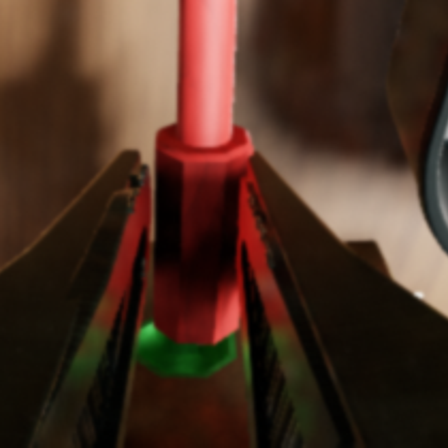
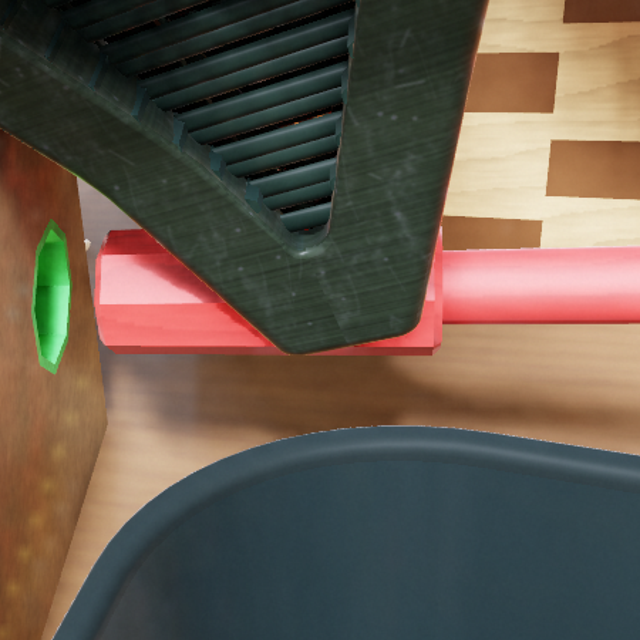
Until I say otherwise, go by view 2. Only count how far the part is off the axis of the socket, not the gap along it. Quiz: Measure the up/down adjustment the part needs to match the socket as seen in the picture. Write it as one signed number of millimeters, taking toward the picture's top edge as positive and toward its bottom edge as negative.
-0.6 mm
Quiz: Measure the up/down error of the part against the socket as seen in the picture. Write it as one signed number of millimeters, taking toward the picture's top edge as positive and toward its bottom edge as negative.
+0.6 mm
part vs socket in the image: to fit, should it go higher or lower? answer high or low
low
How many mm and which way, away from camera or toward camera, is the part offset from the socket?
2.4 mm toward the camera.
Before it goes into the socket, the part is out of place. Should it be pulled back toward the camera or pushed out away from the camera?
Pushed out
